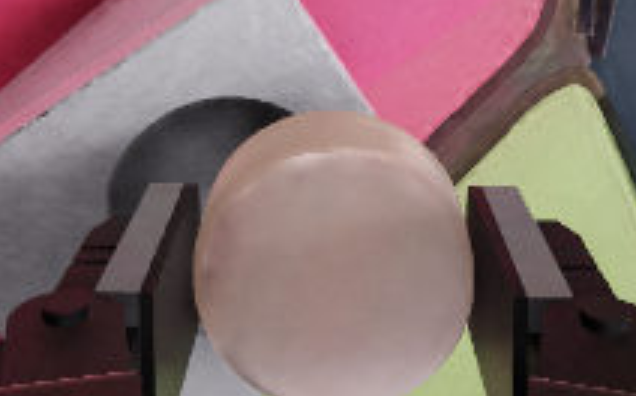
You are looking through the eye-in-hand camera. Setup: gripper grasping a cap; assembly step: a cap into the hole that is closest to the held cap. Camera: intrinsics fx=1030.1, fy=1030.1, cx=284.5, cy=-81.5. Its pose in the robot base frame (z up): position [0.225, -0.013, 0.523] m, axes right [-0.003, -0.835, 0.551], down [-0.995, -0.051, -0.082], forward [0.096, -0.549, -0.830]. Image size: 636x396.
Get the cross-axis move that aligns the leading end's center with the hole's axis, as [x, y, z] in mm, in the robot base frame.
[-2.6, 13.7, -8.3]
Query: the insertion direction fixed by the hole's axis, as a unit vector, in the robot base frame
[0.20, -0.48, -0.85]
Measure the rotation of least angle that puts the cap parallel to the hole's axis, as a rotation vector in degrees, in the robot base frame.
[7, 1, 1]
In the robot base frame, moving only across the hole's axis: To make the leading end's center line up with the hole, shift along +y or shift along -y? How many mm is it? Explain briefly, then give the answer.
Move right ≈ -16.2 mm, along [0.16, -0.84, 0.51]
Move to the far side ≈ 0.1 mm, along [-0.97, -0.24, -0.09]
y: -16.2 × -0.84 + 0.1 × -0.24 = 13.6 mm
=> 13.6 mm +y
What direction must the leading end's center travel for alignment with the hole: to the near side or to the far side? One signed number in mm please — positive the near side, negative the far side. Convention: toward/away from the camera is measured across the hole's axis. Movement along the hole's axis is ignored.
-0.1
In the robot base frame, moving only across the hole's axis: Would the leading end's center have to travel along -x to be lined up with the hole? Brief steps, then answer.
Move right ≈ -16.2 mm, along [0.16, -0.84, 0.51]
Move to the far side ≈ 0.1 mm, along [-0.97, -0.24, -0.09]
x: -16.2 × 0.16 + 0.1 × -0.97 = -2.7 mm
=> Yes
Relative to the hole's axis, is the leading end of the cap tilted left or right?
Right
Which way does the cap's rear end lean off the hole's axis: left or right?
Left
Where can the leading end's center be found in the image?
[333, 236]
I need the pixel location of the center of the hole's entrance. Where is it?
[228, 218]
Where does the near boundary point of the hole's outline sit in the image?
[208, 98]
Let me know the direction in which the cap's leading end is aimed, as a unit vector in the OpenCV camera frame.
[0.06, -0.11, 0.99]
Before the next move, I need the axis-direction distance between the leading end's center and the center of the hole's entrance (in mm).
14.3
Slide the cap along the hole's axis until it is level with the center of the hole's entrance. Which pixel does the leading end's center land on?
[323, 201]
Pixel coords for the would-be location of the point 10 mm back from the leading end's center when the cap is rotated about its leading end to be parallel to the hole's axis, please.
[341, 264]
